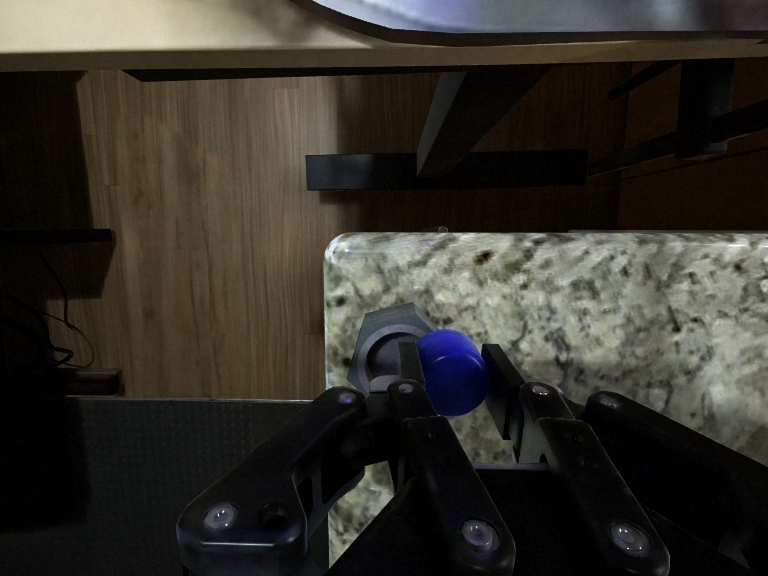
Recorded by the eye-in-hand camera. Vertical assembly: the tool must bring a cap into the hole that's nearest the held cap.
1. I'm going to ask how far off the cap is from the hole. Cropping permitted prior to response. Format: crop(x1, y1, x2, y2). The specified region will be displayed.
crop(330, 250, 570, 490)
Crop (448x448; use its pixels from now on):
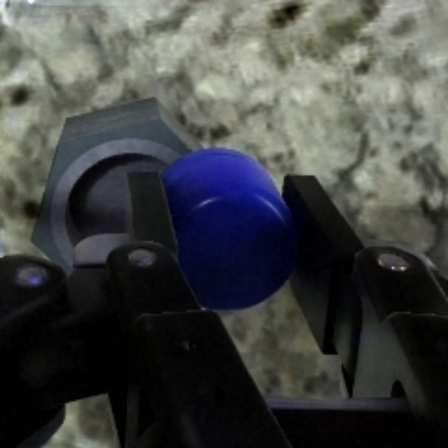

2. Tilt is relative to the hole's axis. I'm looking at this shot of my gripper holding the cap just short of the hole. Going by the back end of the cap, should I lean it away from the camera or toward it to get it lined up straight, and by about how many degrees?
Toward the camera, 7°
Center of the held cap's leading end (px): [213, 207]
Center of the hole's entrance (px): [131, 217]
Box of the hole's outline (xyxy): [64, 153, 197, 280]
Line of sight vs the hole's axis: 20°
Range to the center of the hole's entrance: 18.0 cm
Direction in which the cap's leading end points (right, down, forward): [-0.02, -0.26, 0.97]
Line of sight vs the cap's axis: 27°
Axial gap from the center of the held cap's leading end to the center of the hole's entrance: 4 mm
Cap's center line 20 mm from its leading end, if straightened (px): [225, 239]
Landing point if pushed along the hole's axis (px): [211, 202]
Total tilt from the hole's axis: 7°
